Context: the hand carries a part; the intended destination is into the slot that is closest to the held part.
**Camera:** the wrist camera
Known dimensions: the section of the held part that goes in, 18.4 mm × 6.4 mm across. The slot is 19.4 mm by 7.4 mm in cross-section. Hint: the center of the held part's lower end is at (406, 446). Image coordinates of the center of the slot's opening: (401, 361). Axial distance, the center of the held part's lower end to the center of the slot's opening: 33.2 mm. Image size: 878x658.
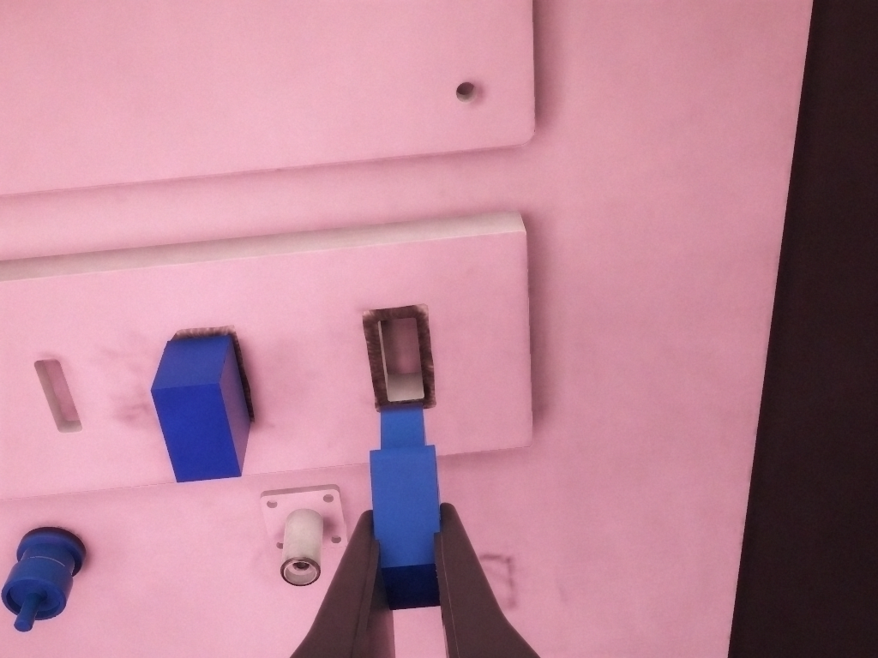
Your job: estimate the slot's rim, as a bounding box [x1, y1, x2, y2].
[376, 316, 425, 404]
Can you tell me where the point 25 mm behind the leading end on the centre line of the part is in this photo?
(412, 578)
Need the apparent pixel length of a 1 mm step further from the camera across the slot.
4.3
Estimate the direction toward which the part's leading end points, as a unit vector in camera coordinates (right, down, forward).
[-0.06, -0.63, 0.78]
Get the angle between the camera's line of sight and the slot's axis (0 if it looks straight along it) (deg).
34°
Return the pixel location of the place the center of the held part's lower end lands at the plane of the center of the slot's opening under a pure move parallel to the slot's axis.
(400, 335)
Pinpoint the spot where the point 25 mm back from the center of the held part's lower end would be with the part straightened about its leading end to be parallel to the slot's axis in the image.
(412, 562)
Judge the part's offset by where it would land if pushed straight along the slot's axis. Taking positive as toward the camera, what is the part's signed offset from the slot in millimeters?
+6.0 mm
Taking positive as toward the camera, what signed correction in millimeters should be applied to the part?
-6.0 mm
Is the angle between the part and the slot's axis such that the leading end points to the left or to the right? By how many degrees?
right, 1°
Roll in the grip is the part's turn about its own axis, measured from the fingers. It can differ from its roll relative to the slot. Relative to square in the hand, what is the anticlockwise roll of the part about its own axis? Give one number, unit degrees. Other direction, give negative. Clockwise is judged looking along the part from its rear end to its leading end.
-1
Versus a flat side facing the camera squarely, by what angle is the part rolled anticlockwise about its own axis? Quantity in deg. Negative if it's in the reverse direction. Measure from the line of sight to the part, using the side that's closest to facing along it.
+3
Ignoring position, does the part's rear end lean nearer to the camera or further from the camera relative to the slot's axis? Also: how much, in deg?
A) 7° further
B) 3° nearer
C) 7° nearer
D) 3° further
A
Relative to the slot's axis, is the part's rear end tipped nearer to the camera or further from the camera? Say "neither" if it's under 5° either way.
further
